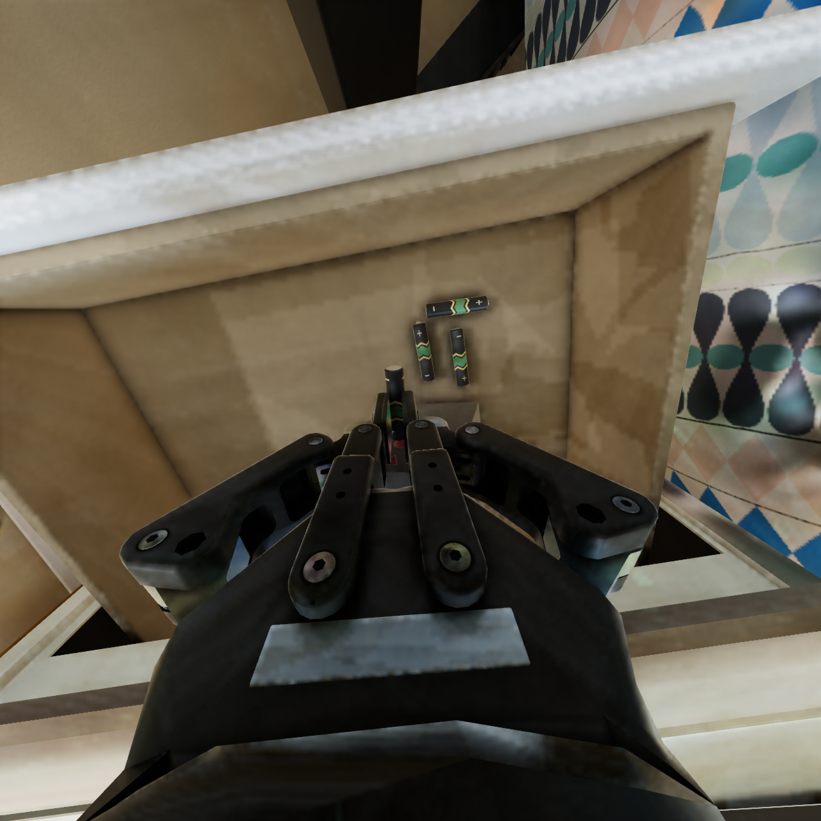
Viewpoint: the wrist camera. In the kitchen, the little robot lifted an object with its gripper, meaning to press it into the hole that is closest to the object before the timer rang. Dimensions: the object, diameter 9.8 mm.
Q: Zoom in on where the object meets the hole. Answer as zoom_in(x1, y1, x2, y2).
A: zoom_in(370, 380, 470, 480)
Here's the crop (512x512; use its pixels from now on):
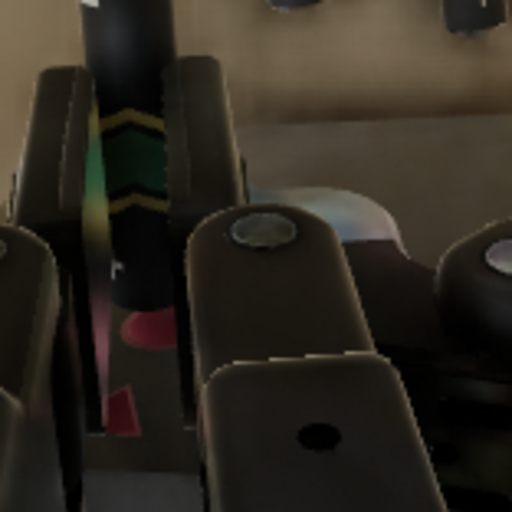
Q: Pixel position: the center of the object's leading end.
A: [150, 301]
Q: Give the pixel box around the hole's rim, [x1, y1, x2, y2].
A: [128, 299, 219, 345]
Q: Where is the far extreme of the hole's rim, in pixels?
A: [169, 301]
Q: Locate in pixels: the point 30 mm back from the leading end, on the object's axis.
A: [131, 62]
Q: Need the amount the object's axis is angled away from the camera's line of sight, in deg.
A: 56°
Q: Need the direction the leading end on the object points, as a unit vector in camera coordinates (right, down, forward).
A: [0.05, 0.88, 0.47]
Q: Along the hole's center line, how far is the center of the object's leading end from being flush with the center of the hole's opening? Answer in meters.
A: 0.0022 m
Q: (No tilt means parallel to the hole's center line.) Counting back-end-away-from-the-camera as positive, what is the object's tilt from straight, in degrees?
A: -8 degrees
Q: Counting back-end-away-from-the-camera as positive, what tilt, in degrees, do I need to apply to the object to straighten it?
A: 8 degrees
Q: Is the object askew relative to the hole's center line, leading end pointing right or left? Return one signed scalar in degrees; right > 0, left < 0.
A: -7
